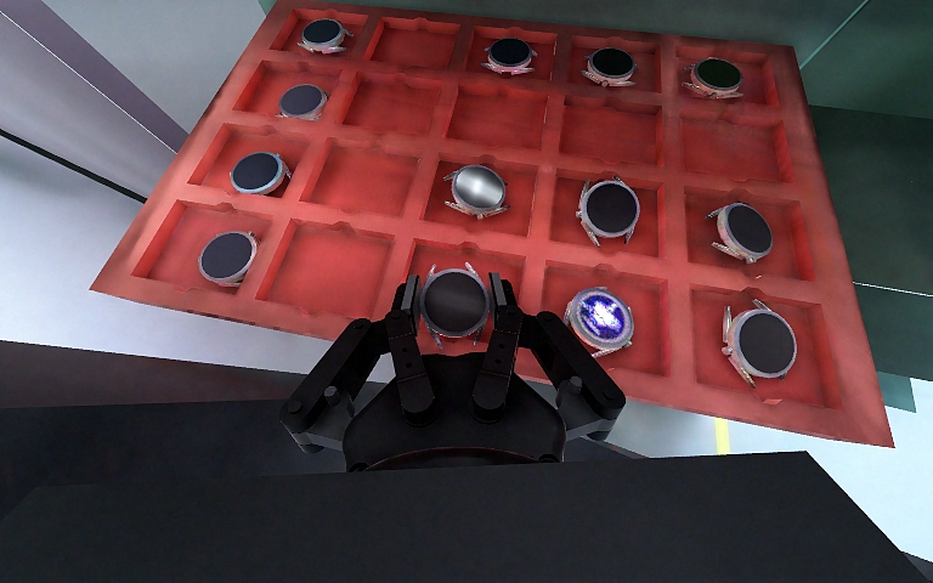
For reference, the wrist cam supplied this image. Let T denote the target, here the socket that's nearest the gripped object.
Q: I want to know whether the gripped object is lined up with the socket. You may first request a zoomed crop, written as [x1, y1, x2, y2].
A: [320, 210, 600, 490]
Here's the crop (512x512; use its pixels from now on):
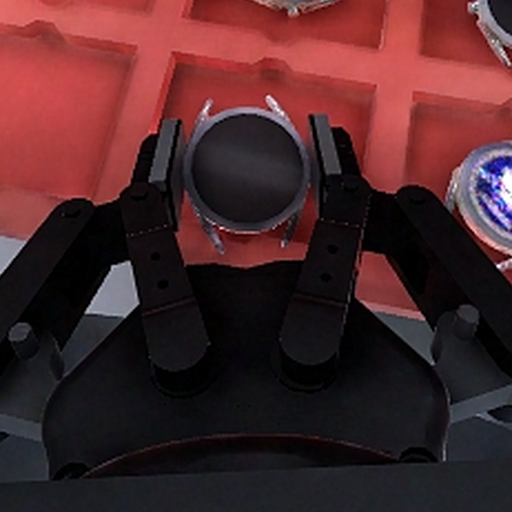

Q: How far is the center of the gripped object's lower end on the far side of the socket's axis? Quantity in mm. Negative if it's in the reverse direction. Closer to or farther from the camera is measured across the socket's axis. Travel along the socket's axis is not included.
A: -15.7

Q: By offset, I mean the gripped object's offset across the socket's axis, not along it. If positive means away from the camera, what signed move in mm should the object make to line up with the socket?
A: +15.7 mm

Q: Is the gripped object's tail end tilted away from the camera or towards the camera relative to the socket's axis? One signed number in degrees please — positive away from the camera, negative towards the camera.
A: -6

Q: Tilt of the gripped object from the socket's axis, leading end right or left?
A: Left

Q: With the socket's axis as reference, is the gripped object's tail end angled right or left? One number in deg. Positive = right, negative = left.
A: 6

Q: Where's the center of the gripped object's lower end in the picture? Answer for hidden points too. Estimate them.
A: (246, 173)

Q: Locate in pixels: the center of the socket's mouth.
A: (256, 144)

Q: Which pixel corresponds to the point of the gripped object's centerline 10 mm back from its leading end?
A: (247, 167)

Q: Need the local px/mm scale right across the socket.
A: 2.4

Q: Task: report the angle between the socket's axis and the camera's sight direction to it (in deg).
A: 20°

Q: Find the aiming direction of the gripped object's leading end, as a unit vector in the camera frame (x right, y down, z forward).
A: [-0.10, 0.24, 0.97]

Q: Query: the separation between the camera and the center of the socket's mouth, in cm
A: 22.0 cm

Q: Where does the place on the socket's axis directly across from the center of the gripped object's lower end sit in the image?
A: (254, 131)

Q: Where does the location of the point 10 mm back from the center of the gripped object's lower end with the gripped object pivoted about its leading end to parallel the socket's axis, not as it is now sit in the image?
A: (244, 165)

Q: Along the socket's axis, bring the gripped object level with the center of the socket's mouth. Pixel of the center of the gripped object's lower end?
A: (248, 183)
